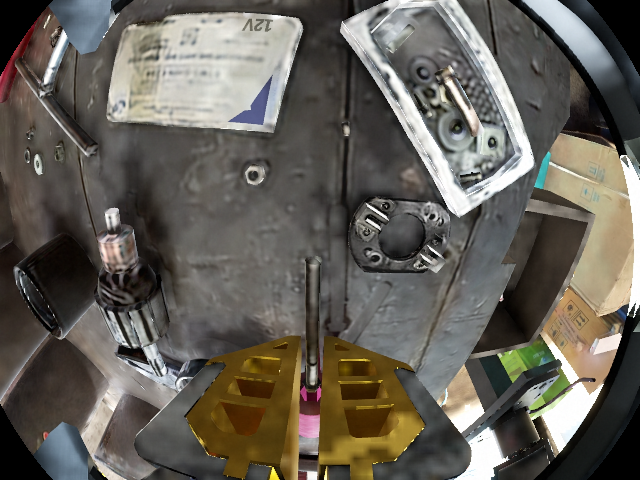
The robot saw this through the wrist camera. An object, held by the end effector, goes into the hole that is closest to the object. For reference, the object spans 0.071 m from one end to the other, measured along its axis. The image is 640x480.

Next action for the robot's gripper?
It's lined up and straight, so push it straight in.
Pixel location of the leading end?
[311, 386]
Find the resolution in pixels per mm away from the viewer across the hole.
1.7
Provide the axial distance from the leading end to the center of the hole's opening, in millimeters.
5.1 mm
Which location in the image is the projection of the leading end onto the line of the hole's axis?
[311, 387]
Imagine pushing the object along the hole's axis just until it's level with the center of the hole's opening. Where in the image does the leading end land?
[311, 391]
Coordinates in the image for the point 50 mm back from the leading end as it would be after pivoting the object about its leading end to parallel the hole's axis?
[313, 311]
